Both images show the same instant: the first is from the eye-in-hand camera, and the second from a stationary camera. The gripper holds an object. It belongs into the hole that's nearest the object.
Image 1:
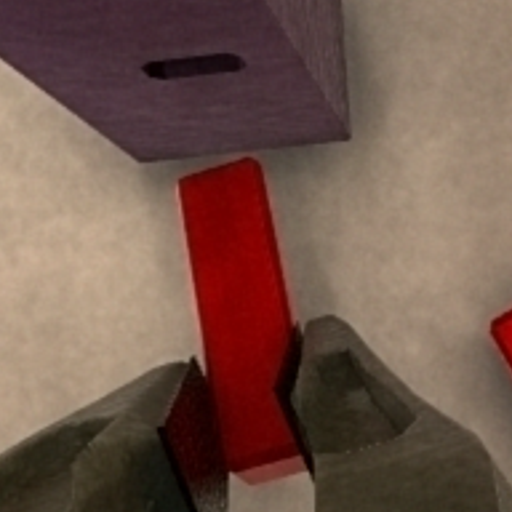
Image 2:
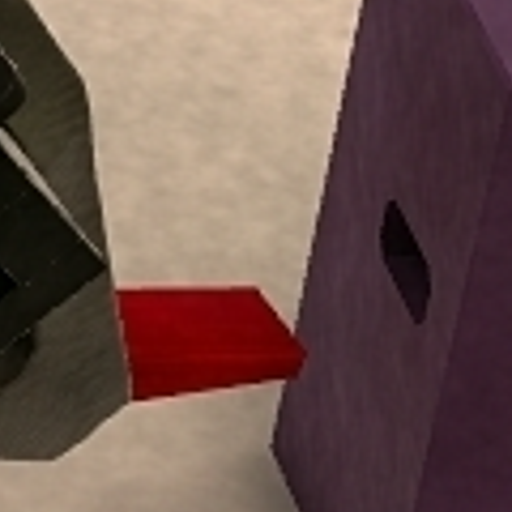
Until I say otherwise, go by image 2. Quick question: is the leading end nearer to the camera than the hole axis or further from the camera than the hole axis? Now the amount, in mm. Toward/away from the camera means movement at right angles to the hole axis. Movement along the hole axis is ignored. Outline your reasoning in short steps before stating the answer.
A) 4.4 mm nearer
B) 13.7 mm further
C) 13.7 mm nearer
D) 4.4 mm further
Image 2: leading end at (282, 332), hole at (405, 262)
Image 1: leading end at (217, 168), hole at (194, 66)
Let g be the gap along the axis, d the offset away from image 2's camera, and s the offset downward in image 2
s ≈ 5.9 mm
In image 2 it looks 13.1 mm out along the axis: 0.94 g + 0.35 d = 13.1
In image 1 it looks 2.6 mm across the axis (right is positive): -0.54 d + 0.84 s = 2.6
Solving: g = 12.3 mm, d = 4.4 mm
So: D
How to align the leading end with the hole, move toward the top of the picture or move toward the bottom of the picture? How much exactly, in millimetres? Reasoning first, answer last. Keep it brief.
Leading end at (282, 332), hole at (405, 262)
Gap along the axis ≈ 12.4 mm
Pushed straight in, it lands at (396, 320)
Its miss has a component of 57.5 px toward the bottom of the picture
Scale that way ≈ 9.8 px/mm
Offset = 57.5 / 9.8 = 5.9 mm
So: up, 5.9 mm
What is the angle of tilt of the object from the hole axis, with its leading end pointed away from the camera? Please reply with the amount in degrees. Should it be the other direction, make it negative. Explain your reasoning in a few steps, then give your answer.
If it were straight, the object would be seen about 71° from end-on
It's seen about 55° from end-on
Its tail end leans 71 - 55 = 16° nearer to the camera, so its leading end points further from the camera
So: +16
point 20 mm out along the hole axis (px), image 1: (200, 213)
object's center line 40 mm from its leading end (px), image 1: (274, 454)
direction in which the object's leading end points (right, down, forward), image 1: [-0.19, -0.86, 0.46]
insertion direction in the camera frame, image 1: [-0.05, -0.97, 0.25]
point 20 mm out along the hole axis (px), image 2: (220, 280)
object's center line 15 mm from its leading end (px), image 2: (160, 342)
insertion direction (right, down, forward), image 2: [0.94, -0.08, 0.34]
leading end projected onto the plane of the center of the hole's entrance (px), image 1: (213, 81)
